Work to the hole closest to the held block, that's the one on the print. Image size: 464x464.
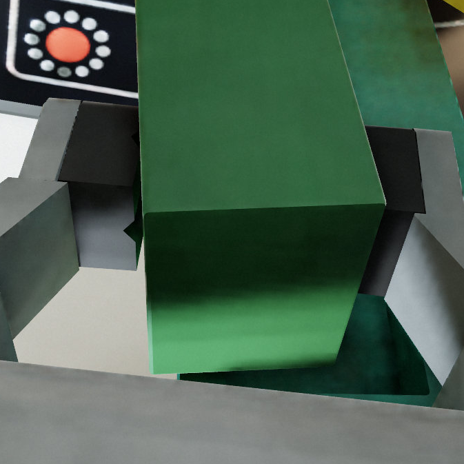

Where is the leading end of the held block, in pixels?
(229,260)

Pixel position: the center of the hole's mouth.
(314,274)

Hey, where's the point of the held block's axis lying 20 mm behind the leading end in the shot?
(237,175)

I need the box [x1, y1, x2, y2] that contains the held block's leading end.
[141, 165, 334, 376]

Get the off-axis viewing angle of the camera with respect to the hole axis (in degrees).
36

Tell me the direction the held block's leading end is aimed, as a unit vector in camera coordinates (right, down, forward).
[0.00, 0.65, 0.76]

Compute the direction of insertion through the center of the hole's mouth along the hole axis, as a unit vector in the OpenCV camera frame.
[0.00, 0.65, 0.76]

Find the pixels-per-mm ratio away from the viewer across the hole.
5.1

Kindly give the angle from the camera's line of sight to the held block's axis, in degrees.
36

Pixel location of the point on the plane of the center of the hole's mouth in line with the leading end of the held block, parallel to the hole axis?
(227,275)

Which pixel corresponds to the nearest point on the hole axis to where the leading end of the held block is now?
(317,258)

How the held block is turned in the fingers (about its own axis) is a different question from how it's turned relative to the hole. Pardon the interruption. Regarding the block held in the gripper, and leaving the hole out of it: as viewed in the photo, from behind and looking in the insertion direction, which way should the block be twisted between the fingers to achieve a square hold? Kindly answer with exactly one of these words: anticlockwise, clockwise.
clockwise

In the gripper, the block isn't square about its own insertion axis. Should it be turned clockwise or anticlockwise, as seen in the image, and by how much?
clockwise, 10°

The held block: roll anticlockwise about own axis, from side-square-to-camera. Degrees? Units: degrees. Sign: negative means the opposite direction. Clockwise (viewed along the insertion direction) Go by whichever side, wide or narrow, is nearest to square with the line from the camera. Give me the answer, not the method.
10

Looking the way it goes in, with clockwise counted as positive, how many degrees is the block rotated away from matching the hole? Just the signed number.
-4

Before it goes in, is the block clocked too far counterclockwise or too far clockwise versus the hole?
counterclockwise

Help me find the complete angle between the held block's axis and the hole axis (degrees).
1
